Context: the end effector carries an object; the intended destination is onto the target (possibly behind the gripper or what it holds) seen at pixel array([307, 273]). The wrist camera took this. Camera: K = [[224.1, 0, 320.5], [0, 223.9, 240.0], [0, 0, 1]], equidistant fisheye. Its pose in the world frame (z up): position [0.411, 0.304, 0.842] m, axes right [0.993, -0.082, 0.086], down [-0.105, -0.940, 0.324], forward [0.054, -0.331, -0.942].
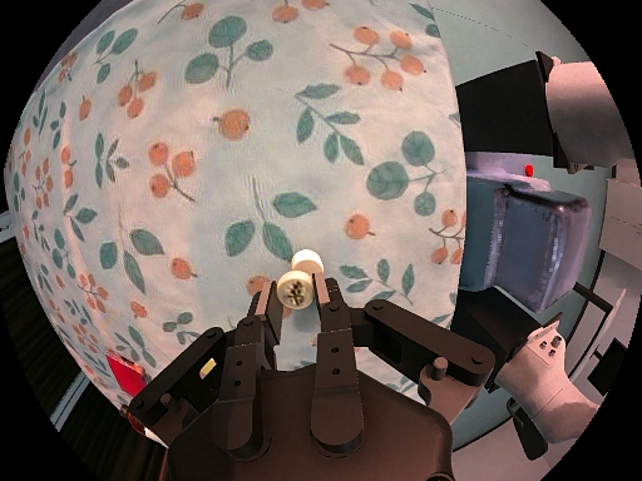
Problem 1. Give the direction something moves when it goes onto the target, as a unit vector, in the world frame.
[0.00, 0.00, -1.00]

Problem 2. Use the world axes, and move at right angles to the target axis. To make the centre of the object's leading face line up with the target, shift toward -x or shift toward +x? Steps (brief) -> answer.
Move to the right ≈ 7.8 mm, along [1.00, -0.10, 0.00]
Move away from the viewer ≈ 2.3 mm, along [-0.10, -1.00, 0.00]
x: 7.8 × 1.0 + 2.3 × -0.1 = 7.6 mm
Answer: +x

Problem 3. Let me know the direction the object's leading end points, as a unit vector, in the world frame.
[0.00, -0.03, -1.00]

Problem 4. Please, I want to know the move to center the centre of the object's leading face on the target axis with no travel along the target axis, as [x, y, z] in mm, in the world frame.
[7.6, -3.0, 0.0]
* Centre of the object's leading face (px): (296,286)
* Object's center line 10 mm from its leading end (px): (296,294)
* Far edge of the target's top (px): (307,287)
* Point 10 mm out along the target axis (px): (308,279)
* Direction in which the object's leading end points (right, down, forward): [-0.08, -0.29, 0.95]
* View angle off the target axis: 27 degrees
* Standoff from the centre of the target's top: 23.2 mm
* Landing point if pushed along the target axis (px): (296,270)
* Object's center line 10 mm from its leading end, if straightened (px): (296,295)
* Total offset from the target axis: 8.1 mm
